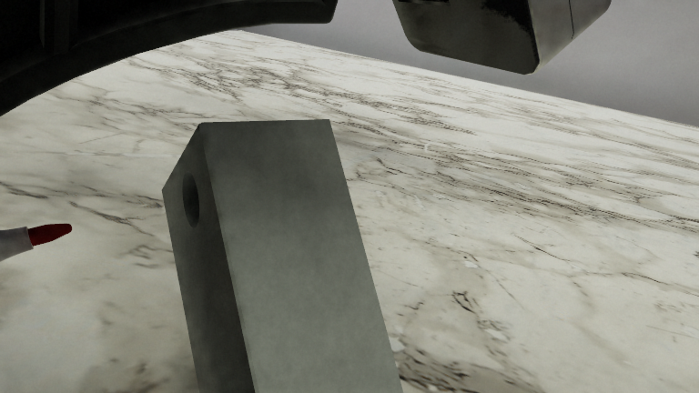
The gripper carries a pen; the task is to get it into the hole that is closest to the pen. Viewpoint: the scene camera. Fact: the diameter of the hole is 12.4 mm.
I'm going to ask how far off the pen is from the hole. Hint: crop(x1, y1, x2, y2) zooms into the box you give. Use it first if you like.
crop(0, 43, 350, 393)
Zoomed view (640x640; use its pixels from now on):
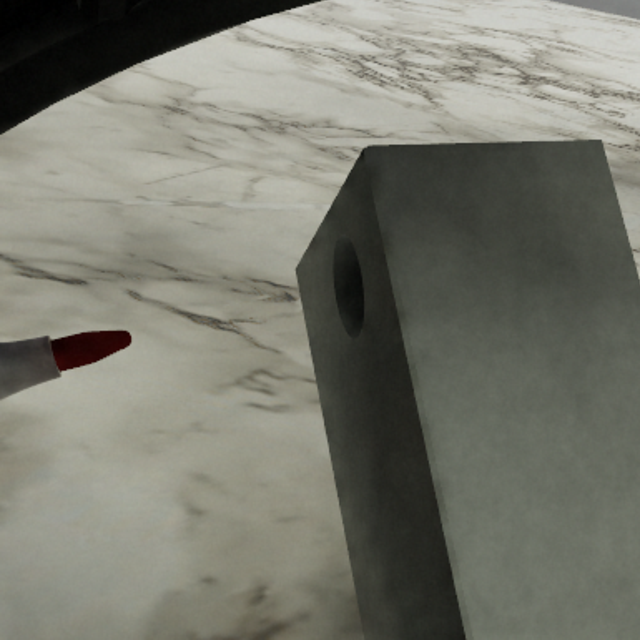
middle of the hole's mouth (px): (348, 286)
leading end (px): (131, 336)
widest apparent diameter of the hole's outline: 104 px
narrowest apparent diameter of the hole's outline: 29 px
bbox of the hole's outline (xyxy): [333, 234, 364, 338]
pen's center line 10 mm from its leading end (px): (20, 364)
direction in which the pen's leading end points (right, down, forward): [0.85, -0.25, 0.45]
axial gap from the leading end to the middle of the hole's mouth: 22.9 mm
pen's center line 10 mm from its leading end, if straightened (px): (16, 350)
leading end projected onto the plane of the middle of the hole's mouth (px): (350, 310)

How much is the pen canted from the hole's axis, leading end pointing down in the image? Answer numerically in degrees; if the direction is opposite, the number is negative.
-8.4

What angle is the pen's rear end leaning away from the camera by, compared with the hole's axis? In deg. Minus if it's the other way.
5.4

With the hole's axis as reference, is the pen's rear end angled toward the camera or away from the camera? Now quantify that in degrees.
away, 5.4 degrees

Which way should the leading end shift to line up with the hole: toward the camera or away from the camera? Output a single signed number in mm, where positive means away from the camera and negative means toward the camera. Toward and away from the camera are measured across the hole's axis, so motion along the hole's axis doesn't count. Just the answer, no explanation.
-0.3
